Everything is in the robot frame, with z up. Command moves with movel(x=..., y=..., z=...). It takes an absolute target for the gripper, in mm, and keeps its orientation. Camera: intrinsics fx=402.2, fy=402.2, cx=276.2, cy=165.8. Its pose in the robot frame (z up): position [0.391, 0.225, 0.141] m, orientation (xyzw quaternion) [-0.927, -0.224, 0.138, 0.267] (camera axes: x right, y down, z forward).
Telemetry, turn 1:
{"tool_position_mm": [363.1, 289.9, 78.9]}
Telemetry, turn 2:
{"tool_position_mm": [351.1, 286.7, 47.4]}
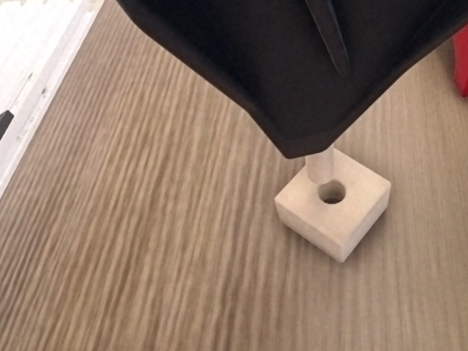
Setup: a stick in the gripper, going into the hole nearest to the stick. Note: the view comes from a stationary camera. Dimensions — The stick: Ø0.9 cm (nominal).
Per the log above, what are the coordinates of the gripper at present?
[351.1, 286.7, 47.4]
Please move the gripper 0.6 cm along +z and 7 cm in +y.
movel(x=351.1, y=356.7, z=53.4)
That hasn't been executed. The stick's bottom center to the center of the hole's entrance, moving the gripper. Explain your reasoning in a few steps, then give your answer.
Now at [351.1, 286.7, 47.4]
Move by [4.2, -0.7, -7.5]
x: 351.1 + 4.2 = 355.3
y: 286.7 - 0.7 = 286.0
z: 47.4 - 7.5 = 39.9
Final answer: movel(x=355.3, y=286.0, z=39.9)
